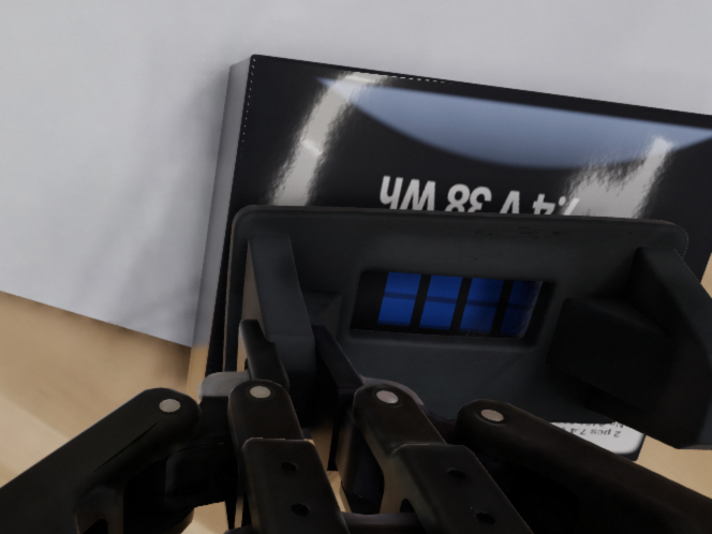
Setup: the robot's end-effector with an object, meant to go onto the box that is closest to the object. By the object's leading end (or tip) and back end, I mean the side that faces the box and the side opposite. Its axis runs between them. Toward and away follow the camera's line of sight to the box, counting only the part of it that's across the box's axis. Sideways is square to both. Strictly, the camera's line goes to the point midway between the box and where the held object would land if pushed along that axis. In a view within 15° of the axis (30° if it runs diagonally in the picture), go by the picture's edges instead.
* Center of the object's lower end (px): (433, 311)
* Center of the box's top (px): (470, 283)
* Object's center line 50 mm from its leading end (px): (514, 390)
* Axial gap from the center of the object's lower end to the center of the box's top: 1.1 cm
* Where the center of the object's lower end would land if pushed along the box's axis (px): (417, 301)
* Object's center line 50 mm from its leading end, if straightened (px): (535, 371)

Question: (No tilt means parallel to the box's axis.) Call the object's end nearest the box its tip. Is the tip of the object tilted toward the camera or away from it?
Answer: away

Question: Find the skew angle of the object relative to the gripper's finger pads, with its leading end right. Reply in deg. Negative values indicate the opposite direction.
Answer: 0

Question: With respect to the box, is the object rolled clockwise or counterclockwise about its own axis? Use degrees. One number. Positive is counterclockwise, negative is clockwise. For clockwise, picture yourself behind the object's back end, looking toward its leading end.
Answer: 5

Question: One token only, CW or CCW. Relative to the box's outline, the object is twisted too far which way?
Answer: CCW

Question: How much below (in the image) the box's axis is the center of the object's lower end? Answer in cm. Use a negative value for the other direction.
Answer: 1.4

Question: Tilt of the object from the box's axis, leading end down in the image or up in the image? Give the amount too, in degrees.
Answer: Up, 8 degrees

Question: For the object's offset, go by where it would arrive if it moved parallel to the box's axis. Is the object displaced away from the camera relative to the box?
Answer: No

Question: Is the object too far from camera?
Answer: No
